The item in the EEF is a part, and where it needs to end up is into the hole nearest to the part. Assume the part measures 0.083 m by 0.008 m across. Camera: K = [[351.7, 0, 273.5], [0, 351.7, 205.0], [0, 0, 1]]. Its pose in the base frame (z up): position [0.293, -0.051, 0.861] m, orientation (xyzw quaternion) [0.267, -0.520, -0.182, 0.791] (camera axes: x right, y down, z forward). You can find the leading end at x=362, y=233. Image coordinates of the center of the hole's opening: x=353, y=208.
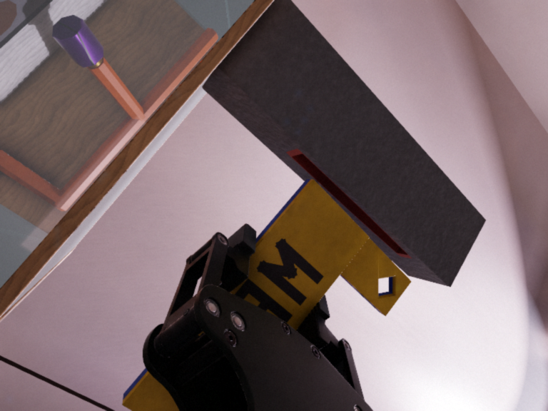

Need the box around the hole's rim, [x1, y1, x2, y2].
[291, 154, 406, 253]
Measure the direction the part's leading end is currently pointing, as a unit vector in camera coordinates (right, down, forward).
[0.64, -0.75, 0.15]
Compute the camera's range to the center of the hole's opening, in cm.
19.5 cm
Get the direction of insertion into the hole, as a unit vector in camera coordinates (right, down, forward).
[0.57, -0.79, 0.23]
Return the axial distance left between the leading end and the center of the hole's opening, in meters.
0.0102
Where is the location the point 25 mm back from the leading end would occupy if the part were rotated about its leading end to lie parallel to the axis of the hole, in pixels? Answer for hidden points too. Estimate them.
x=337, y=273
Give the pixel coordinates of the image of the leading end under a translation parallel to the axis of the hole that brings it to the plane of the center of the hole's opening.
x=372, y=217
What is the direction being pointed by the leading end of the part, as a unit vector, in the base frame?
[0.10, -0.99, 0.06]
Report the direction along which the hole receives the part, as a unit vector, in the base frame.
[0.00, -1.00, 0.00]
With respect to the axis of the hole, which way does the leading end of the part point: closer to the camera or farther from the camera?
Closer
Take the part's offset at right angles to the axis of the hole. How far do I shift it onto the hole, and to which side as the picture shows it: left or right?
11.0 mm to the left
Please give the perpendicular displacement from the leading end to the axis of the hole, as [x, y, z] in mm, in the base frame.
[-8.4, 0.0, -7.7]
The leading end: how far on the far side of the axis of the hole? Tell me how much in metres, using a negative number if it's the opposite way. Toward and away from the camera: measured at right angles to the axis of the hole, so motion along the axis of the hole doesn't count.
-0.0030
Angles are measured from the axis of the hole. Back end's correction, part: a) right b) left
a
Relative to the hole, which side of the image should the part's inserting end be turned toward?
Left
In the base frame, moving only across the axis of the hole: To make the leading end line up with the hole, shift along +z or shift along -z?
-z
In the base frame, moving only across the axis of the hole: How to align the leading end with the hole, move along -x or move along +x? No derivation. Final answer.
-x
